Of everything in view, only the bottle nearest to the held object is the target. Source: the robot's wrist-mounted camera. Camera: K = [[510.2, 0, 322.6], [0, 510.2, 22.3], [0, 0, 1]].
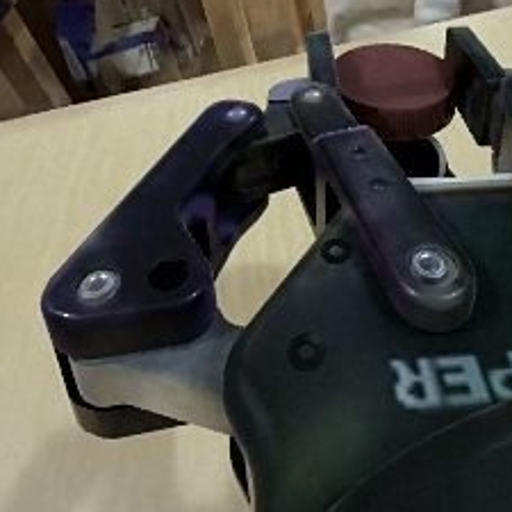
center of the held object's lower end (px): (389, 100)
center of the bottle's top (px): (393, 160)
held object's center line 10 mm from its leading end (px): (391, 74)
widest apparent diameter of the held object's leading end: 130 px
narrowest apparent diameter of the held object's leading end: 73 px
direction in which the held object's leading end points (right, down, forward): [0.01, 0.90, 0.43]
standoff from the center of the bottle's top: 21.5 mm
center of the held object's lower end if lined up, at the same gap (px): (387, 115)

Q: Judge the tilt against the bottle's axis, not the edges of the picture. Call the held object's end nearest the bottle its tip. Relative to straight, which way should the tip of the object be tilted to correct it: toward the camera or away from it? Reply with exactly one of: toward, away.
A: away

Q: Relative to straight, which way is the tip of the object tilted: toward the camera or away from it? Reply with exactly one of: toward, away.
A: toward

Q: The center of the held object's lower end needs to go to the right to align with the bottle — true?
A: no

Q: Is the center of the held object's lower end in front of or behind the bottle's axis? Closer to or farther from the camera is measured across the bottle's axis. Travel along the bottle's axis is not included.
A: behind

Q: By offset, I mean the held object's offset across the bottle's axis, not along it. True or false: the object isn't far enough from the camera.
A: False

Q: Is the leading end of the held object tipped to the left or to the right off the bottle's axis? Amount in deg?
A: 8 degrees left

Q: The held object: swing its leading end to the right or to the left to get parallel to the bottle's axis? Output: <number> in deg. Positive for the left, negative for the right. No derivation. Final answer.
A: -8
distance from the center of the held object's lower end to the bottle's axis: 6.5 mm
